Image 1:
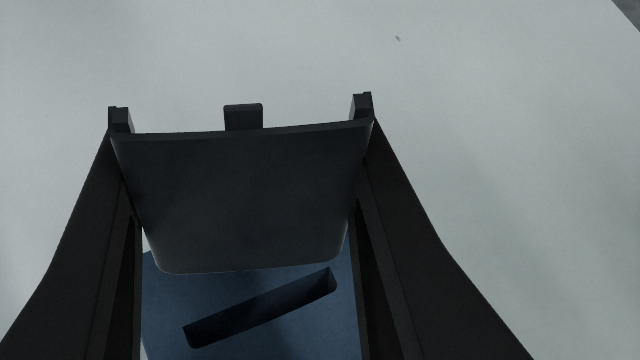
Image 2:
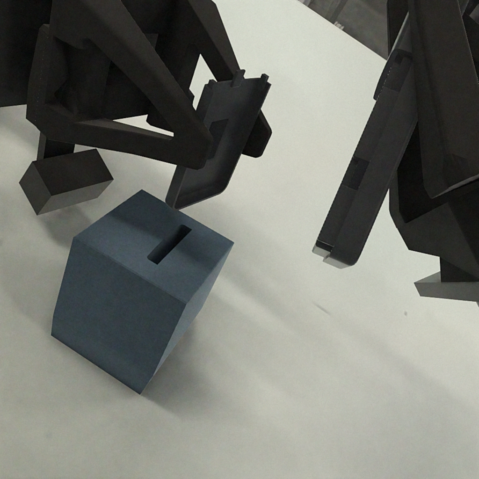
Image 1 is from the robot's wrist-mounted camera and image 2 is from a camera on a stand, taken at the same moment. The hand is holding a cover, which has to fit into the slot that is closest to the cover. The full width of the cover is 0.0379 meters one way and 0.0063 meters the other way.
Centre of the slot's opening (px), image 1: [262, 308]
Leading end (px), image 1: [250, 258]
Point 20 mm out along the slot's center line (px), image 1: [257, 284]
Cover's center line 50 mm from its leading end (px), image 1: [244, 142]
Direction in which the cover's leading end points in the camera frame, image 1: [-0.06, 0.44, 0.90]
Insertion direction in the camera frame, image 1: [-0.01, 0.42, 0.91]
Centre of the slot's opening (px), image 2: [169, 242]
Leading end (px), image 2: [194, 198]
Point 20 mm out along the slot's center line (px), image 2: [182, 210]
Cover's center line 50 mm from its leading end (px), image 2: [232, 101]
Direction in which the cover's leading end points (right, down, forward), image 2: [-0.36, 0.73, 0.59]
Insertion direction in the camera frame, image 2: [-0.38, 0.75, 0.54]
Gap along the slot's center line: 29.2 mm
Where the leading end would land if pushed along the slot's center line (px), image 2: [174, 245]
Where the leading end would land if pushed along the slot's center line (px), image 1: [258, 297]
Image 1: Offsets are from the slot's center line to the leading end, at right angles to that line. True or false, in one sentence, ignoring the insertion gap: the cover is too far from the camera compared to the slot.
True, it is too far from the camera.
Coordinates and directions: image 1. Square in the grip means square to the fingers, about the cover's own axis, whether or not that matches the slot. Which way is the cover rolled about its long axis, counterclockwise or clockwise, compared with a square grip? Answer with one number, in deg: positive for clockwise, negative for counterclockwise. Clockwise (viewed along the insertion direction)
-1
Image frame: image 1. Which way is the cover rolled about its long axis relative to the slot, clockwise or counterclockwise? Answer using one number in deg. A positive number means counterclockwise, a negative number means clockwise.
-17
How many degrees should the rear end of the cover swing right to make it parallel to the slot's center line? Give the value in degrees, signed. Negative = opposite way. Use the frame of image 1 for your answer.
-3
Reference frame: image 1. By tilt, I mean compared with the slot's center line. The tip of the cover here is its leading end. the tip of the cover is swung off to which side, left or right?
left
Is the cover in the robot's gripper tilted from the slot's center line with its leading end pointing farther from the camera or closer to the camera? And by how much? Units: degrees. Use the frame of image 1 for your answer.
Closer, 1°
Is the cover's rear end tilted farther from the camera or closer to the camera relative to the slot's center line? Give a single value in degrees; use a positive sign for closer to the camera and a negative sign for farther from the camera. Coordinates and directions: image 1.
-1
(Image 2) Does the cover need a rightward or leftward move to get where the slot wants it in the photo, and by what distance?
Leftward, 2.8 mm
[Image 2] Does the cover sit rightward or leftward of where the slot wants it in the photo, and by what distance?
Rightward, 2.8 mm
